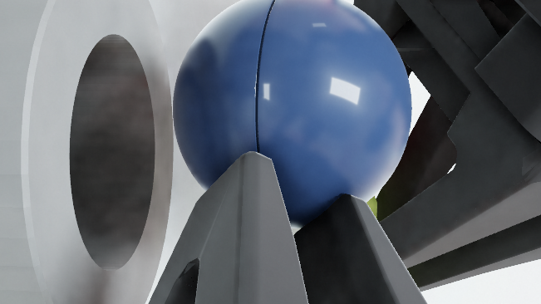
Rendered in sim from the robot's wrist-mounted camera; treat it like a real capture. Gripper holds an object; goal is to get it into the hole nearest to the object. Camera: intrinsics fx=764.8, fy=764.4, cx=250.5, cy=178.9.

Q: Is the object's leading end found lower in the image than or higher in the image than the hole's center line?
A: higher

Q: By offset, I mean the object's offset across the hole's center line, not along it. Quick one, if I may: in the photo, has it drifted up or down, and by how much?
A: Up, 6.7 mm

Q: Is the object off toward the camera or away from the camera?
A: away from the camera

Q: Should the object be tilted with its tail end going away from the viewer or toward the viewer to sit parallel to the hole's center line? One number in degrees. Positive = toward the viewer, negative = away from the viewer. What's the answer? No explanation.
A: -7

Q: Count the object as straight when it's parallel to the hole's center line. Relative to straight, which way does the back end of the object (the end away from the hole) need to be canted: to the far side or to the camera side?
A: Far side
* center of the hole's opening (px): (118, 153)
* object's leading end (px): (182, 110)
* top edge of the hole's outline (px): (118, 35)
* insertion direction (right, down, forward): [-0.98, -0.02, 0.19]
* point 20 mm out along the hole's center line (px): (248, 155)
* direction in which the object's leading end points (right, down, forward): [-0.95, -0.03, 0.30]
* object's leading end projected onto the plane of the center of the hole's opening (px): (128, 109)
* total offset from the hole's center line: 7.9 mm
